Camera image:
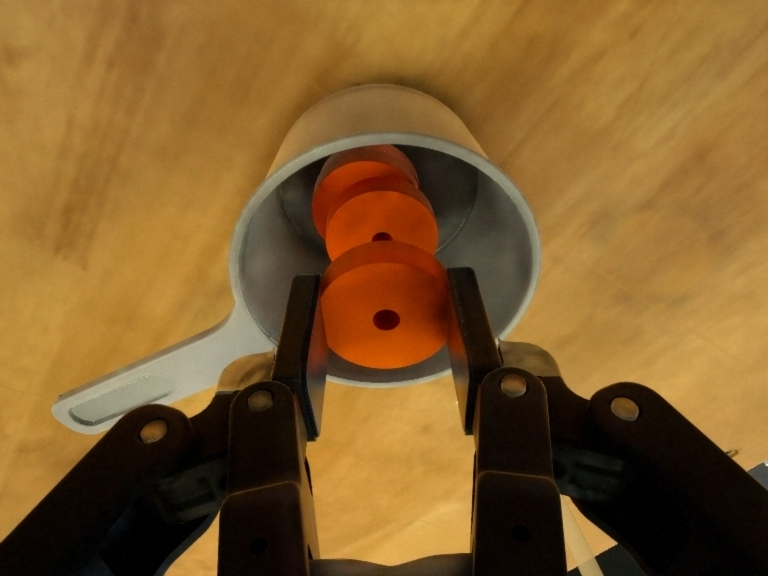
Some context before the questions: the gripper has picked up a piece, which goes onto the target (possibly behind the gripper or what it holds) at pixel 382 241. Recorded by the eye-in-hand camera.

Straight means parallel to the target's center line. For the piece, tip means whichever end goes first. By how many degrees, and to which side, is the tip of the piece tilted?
2° to the right
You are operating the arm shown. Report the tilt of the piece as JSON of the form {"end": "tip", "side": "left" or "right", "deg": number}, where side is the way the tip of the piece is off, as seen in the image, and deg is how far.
{"end": "tip", "side": "right", "deg": 2}
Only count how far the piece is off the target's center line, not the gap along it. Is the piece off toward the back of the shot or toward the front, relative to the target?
Toward the front
